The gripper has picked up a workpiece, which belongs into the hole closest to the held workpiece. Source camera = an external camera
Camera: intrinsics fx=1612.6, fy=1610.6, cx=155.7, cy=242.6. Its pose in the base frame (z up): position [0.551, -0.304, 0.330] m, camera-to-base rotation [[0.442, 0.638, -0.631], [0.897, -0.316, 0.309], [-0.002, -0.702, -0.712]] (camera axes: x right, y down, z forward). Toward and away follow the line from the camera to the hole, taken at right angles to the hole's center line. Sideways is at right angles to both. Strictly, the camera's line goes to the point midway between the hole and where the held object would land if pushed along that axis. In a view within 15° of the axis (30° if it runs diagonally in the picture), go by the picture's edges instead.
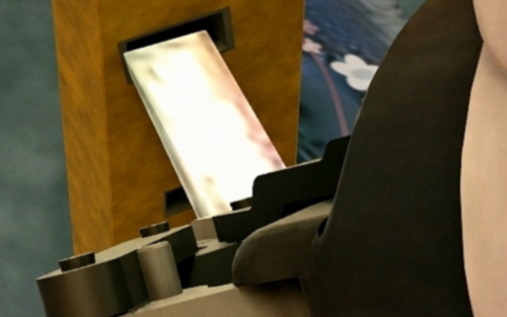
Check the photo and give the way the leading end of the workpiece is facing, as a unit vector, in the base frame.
[-0.99, 0.09, 0.13]
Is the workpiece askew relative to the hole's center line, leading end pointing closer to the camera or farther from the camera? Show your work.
If it were straight, the workpiece would be seen about 46° from end-on
It's seen about 50° from end-on
Its back end leans 50 - 46 = 4° farther from the camera, so its leading end points closer to the camera
Answer: Closer
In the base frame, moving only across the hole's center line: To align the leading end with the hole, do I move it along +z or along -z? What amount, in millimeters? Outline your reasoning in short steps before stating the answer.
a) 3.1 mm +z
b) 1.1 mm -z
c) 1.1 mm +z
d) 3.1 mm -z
Move right ≈ 3.0 mm, along [0.00, 0.87, 0.49]
Move farther from the camera ≈ 5.2 mm, along [0.00, 0.49, -0.87]
z: 3.0 × 0.49 + 5.2 × -0.87 = -3.1 mm
Answer: d
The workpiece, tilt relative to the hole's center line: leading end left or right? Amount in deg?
Right, 8°
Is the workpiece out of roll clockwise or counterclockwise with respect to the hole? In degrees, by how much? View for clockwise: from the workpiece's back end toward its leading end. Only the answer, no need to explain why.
Counterclockwise, 1°
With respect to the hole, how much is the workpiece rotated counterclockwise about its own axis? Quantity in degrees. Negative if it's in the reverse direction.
1
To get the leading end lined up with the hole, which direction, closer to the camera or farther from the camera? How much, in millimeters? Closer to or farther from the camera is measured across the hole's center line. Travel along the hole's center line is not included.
Farther, 5.2 mm
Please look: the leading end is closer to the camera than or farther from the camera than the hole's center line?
Closer
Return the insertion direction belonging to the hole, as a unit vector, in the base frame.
[-1.00, 0.00, 0.00]
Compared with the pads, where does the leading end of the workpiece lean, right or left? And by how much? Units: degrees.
0°
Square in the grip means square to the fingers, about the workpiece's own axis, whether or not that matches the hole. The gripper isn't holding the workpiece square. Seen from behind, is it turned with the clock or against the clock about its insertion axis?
It's turned against the clock.
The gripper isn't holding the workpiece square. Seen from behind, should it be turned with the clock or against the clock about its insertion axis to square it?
It should be turned with the clock.
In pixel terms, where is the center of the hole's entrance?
[177, 45]
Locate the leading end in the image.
[165, 51]
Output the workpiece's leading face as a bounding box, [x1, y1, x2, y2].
[122, 31, 207, 72]
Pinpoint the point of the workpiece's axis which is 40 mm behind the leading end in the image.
[235, 182]
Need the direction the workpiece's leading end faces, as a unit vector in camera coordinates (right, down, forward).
[-0.36, -0.75, 0.56]
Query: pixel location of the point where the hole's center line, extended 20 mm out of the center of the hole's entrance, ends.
[219, 97]
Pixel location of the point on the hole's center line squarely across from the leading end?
[186, 56]
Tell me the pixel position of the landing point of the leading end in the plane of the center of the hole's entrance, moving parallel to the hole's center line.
[157, 41]
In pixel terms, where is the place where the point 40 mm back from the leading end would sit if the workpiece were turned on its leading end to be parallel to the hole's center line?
[252, 161]
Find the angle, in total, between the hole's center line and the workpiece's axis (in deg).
9°
